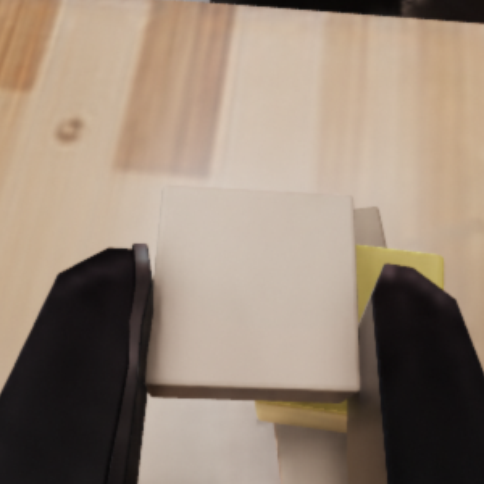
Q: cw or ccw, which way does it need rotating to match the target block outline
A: cw
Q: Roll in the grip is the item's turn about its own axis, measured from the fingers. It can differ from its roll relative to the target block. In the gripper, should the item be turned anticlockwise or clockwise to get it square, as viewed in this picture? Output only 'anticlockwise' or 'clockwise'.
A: clockwise
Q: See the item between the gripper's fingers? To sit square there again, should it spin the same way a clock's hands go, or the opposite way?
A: It should spin the same way as a clock's hands, by 2°.
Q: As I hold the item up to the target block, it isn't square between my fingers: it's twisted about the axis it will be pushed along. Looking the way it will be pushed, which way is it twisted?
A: Counterclockwise
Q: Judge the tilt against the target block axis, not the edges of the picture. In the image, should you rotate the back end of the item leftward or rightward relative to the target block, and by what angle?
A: Leftward, 6°
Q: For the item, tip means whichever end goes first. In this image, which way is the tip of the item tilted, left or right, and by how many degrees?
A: Left, 6 degrees
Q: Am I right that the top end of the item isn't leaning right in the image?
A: No
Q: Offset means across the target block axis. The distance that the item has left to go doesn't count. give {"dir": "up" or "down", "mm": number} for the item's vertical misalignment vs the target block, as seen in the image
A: {"dir": "up", "mm": 2.6}
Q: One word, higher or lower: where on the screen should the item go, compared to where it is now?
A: lower
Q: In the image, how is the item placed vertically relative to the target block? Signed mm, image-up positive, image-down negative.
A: +2.6 mm
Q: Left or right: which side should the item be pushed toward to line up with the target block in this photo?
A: right
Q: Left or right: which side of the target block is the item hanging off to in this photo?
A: left
